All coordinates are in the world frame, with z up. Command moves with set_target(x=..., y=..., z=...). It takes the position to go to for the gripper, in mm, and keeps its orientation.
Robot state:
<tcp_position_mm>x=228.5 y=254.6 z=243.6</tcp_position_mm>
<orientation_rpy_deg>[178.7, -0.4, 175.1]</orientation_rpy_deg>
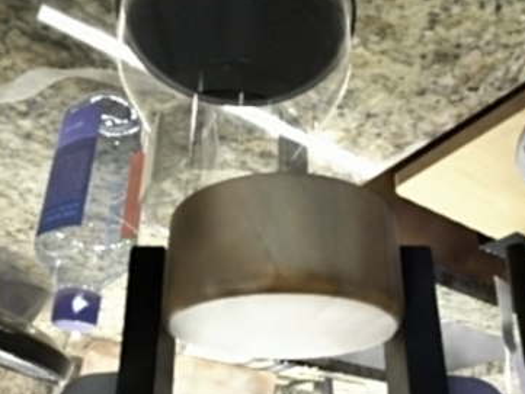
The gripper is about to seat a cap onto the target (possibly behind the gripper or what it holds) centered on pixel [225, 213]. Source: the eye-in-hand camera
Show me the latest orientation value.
[178.7, -0.4, 175.1]
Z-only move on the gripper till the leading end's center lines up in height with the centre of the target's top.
set_target(x=228.5, y=254.6, z=231.4)
